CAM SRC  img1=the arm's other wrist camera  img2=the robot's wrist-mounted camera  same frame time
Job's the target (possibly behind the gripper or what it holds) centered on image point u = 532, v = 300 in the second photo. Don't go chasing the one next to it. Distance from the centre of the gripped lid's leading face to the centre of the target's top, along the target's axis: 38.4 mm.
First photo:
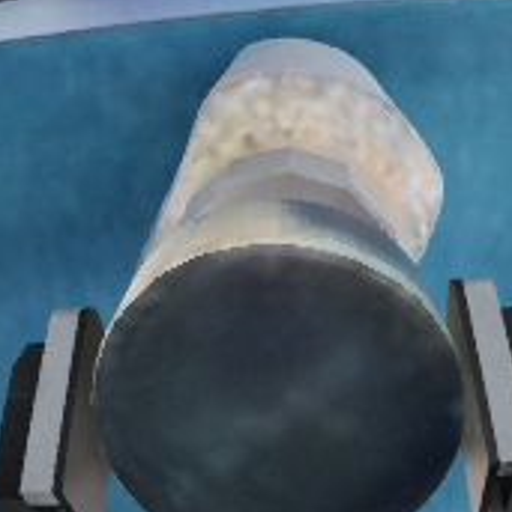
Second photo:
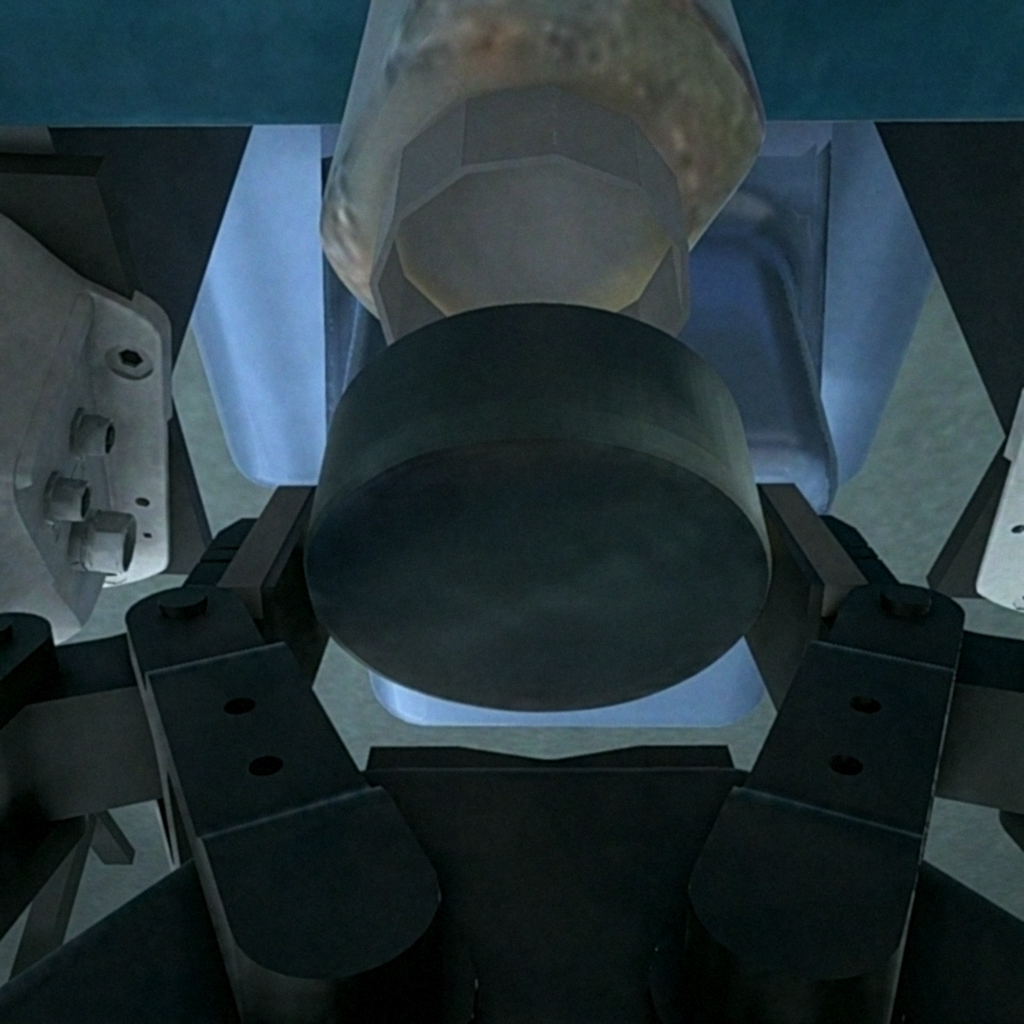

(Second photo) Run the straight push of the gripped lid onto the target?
Yes. It's lined up and straight, so guide it straight on.
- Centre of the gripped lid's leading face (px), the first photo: [279, 355]
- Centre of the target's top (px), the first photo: [284, 284]
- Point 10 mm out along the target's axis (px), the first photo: [283, 300]
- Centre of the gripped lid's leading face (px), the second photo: [535, 466]
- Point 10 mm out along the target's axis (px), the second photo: [532, 338]
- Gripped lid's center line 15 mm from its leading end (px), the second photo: [537, 545]
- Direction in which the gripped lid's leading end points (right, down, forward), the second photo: [0.00, -0.76, 0.65]
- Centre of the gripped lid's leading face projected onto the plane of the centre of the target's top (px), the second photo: [534, 302]
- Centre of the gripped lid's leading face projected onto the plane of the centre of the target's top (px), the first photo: [282, 281]
